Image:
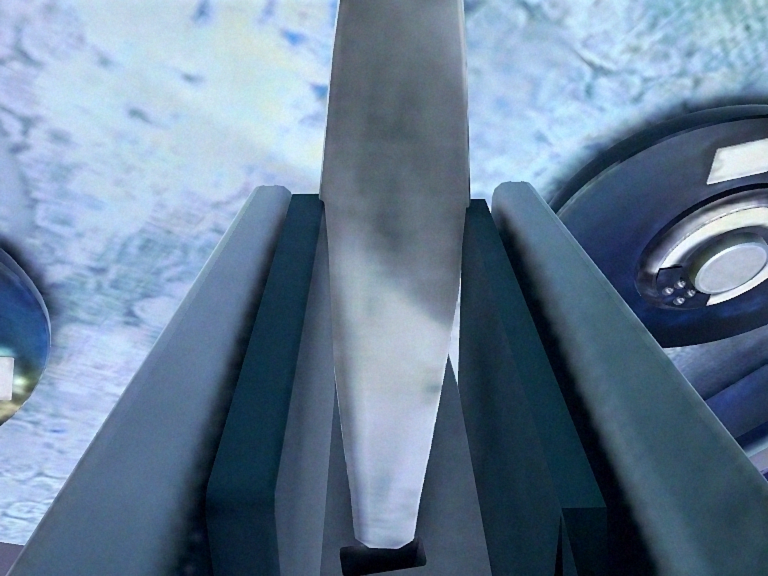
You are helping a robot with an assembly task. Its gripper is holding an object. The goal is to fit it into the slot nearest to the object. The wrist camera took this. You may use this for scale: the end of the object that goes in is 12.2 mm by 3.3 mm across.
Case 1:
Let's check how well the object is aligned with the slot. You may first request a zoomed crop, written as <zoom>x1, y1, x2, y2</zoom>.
<zoom>230, 316, 490, 576</zoom>
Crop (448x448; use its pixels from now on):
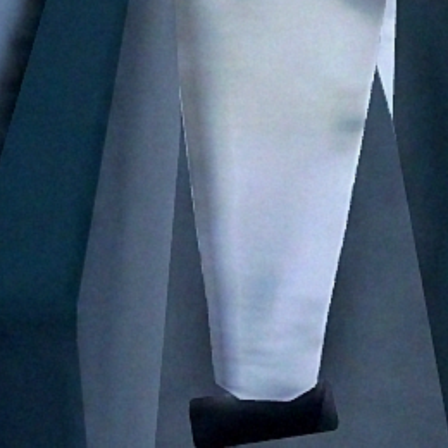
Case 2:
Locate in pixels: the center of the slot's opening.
(263, 414)
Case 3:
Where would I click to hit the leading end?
(265, 388)
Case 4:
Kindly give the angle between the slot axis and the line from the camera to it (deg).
22°
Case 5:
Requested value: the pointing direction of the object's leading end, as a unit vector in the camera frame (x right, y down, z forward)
[-0.01, 0.66, 0.75]
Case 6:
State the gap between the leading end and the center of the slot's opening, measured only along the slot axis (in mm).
2.3 mm
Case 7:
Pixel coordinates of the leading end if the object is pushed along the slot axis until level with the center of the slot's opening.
(263, 397)
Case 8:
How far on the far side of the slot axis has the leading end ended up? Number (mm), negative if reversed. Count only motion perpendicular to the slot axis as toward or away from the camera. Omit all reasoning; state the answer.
1.6
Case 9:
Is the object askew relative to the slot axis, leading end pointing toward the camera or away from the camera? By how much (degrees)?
0°
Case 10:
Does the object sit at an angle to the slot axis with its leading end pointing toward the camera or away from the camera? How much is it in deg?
0°
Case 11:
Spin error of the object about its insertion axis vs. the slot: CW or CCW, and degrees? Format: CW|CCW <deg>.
CW 12
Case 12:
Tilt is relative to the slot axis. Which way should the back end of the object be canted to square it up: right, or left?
It should be canted right.
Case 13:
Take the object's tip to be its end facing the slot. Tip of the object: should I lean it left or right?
Left.
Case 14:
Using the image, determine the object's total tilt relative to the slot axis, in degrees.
3°
